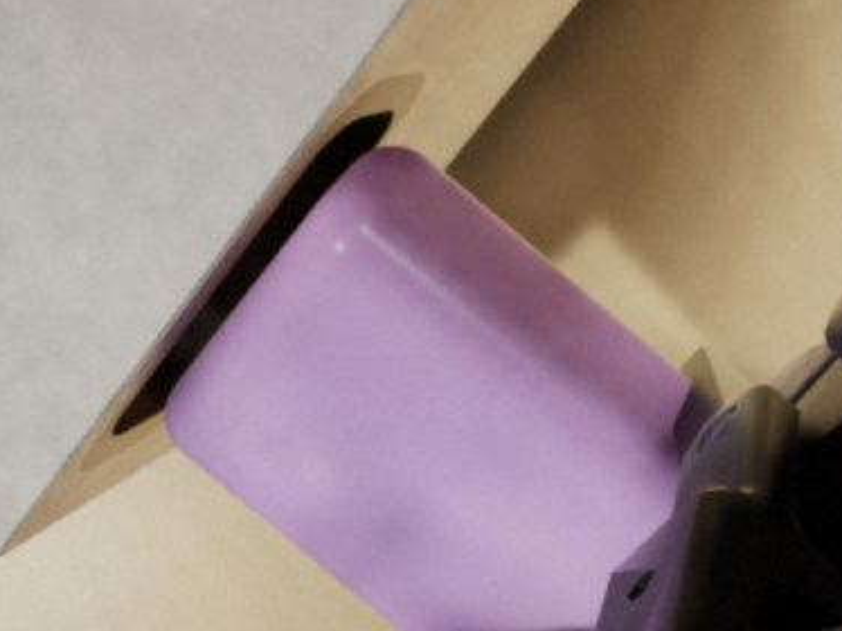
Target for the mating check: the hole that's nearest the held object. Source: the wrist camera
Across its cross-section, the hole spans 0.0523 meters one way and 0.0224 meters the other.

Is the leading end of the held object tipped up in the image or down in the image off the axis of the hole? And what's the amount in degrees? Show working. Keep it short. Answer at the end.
Leading end at (259, 280)
50 mm back along its center line: (584, 551)
If it were straight, that would be at (581, 573)
The difference has a component of 19.1 px up in the image
At about 8.68 px/mm, that's 19.1 / 8.68 = 2.2 mm
Its rear end leans asin(2.2 / 50) = 3° that way, so its leading end points down in the image
So: Down, 3°

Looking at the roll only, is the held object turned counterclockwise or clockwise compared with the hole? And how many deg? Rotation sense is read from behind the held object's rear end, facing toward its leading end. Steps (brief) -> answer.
Across its leading end, its midline runs from (179, 381) to (353, 159)
Matched to the hole, that would run from (151, 412) to (376, 135)
So it's rolled about 20° counterclockwise
So: Counterclockwise, 20°

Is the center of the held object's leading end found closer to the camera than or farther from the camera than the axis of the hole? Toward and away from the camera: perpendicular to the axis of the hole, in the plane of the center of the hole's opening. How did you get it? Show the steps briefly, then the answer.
Leading end at (259, 280), hole at (252, 276)
Gap along the axis ≈ 2.8 mm
Pushed straight in, it lands at (241, 264)
Its miss has a component of 15.9 px closer to the camera
Scale that way ≈ 1.75 px/mm
Offset = 15.9 / 1.75 = 9.1 mm
So: Closer

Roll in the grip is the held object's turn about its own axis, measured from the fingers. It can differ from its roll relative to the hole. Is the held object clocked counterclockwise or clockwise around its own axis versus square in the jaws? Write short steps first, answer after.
Across its leading end, its midline runs from (179, 381) to (353, 159)
Square in the fingers, that would run from (142, 422) to (382, 130)
So it's rolled about 29° counterclockwise
So: Counterclockwise

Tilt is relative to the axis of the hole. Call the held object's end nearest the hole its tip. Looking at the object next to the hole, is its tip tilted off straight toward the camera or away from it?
Its tip is tilted off toward the camera.

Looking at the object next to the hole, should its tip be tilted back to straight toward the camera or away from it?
Its tip should be tilted back away from the camera.

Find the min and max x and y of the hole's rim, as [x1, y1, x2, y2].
[96, 106, 406, 448]

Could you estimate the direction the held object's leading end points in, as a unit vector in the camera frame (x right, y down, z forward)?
[-0.77, -0.64, -0.04]

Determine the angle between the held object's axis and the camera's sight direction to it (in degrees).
88°

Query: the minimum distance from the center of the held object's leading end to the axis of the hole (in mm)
9.1 mm

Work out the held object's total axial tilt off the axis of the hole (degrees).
10°
